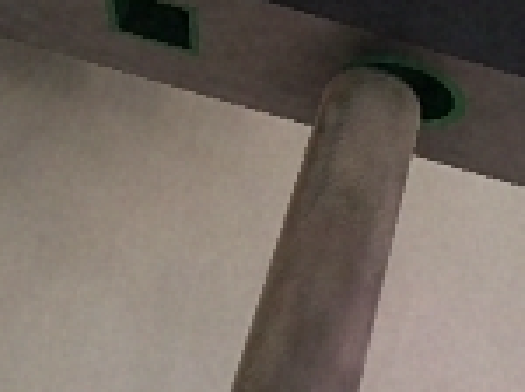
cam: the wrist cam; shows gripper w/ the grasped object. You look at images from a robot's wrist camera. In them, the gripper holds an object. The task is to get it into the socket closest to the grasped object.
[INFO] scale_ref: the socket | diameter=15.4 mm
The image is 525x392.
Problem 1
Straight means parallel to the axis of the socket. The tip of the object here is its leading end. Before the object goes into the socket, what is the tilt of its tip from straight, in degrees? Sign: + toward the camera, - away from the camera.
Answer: -14°

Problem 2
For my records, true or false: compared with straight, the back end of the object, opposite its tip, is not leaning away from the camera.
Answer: True

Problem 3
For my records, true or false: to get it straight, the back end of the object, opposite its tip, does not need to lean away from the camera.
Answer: False

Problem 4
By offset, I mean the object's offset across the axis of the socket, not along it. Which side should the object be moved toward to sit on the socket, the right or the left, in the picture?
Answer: right

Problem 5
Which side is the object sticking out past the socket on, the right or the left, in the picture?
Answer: left

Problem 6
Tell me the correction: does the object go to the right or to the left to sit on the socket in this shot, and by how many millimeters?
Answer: To the right, 3.7 millimeters
